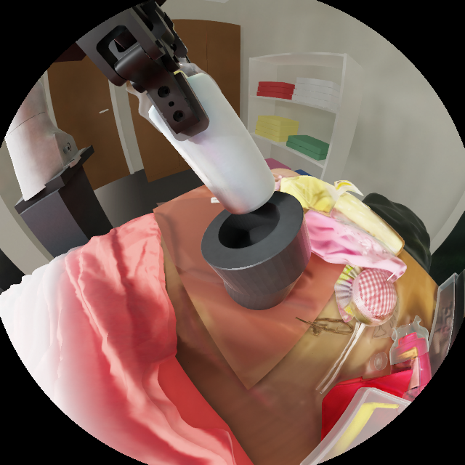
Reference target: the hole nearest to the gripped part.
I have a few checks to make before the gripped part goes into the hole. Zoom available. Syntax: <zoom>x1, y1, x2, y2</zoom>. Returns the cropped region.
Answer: <zoom>180, 130, 380, 330</zoom>
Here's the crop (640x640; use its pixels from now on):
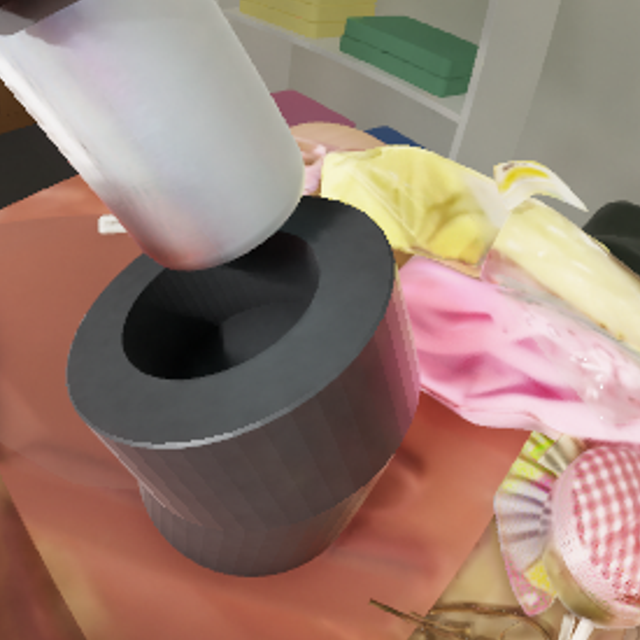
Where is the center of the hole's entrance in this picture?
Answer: [216, 296]
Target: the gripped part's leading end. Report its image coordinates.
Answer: [224, 205]
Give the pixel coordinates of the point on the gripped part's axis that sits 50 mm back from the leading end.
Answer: [129, 66]
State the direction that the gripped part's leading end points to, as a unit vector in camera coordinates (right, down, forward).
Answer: [0.52, 0.56, 0.64]
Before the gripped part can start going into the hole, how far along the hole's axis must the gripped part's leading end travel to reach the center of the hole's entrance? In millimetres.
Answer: 12 mm
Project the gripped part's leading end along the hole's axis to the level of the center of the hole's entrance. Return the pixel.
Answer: [241, 238]
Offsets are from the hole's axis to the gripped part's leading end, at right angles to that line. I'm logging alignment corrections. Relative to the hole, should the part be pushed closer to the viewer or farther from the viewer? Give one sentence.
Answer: It should be pushed closer to the viewer.
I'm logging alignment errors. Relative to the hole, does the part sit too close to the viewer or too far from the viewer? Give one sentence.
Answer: It sits too far from the viewer.
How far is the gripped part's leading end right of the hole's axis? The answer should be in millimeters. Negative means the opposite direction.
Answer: 14
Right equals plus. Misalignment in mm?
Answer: 14 mm
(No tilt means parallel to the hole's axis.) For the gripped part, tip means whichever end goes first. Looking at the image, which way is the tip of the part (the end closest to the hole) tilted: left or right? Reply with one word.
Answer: right
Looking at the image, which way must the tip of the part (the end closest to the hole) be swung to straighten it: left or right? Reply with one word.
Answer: left
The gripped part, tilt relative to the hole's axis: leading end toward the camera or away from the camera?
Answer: away
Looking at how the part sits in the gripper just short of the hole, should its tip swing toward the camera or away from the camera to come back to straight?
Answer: Its tip should swing 7.6° toward the camera.
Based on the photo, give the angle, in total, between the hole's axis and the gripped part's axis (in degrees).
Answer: 9.6°
